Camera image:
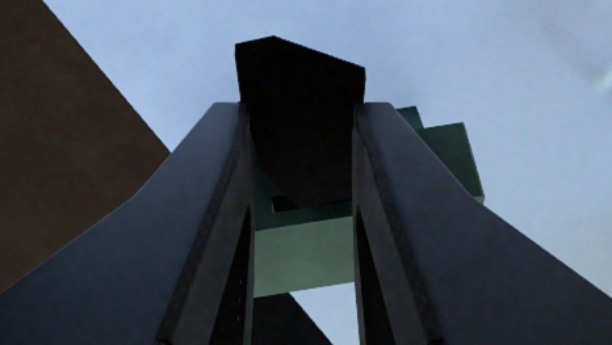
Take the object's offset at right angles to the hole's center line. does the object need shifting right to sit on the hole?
yes

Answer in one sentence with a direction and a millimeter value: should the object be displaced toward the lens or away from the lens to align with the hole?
It should be displaced 2 mm away from the lens.

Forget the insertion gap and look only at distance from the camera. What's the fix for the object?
Move it away from the camera.

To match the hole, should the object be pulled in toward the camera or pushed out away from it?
Pushed out

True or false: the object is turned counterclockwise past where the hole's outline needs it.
False

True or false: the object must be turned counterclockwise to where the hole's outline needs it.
True

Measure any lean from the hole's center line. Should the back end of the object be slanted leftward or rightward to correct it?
It should be slanted rightward.

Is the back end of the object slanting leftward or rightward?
It slants leftward.

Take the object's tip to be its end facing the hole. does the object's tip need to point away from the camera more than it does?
yes

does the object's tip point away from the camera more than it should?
no
